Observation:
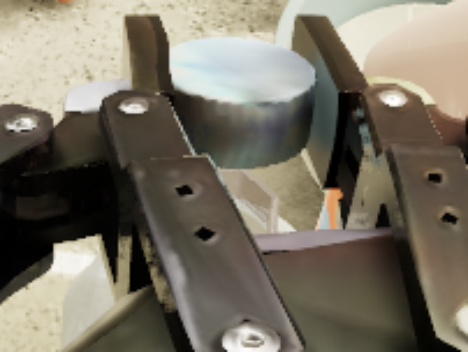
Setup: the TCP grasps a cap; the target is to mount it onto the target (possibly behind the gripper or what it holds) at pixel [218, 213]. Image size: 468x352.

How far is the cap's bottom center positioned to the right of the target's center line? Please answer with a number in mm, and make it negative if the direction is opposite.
+0.3

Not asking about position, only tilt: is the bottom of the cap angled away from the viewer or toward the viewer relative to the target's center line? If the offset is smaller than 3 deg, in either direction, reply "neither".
toward

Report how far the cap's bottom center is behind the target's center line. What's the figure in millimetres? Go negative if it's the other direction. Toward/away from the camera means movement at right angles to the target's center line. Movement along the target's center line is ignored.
+11.5

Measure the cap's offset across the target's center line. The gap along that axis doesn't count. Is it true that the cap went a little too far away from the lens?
Yes

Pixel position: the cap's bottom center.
(230, 129)

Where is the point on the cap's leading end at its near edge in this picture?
(225, 170)

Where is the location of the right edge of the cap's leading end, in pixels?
(309, 136)

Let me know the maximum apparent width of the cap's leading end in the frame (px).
159

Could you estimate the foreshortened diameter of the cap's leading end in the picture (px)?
75

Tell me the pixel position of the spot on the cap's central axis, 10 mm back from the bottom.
(234, 85)

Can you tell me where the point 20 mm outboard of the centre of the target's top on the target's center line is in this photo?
(225, 157)

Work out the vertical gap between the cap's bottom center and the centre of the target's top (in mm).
14.3

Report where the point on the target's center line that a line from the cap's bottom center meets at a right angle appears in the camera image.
(223, 174)

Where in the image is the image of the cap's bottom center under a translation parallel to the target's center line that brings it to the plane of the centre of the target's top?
(225, 169)
